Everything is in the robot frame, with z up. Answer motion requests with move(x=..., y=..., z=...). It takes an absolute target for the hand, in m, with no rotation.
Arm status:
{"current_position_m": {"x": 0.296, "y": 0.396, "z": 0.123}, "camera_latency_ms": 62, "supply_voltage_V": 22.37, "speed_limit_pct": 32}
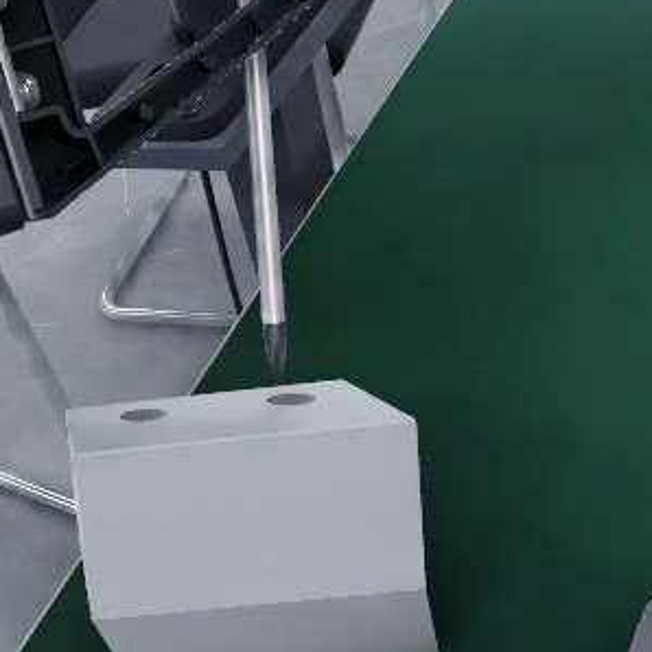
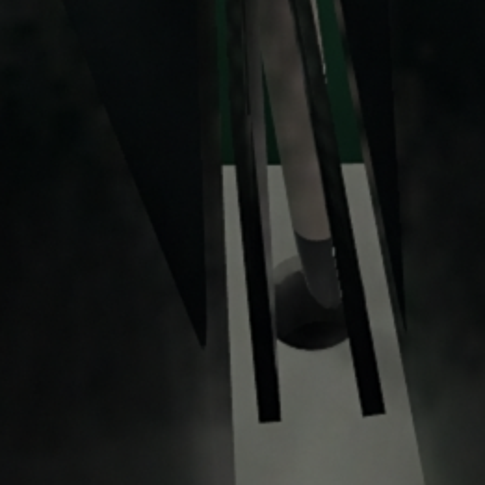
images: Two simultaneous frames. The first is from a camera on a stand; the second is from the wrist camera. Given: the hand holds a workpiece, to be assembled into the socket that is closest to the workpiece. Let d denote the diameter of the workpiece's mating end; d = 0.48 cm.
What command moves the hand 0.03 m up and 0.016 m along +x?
move(x=0.312, y=0.396, z=0.153)
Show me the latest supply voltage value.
22.37 V
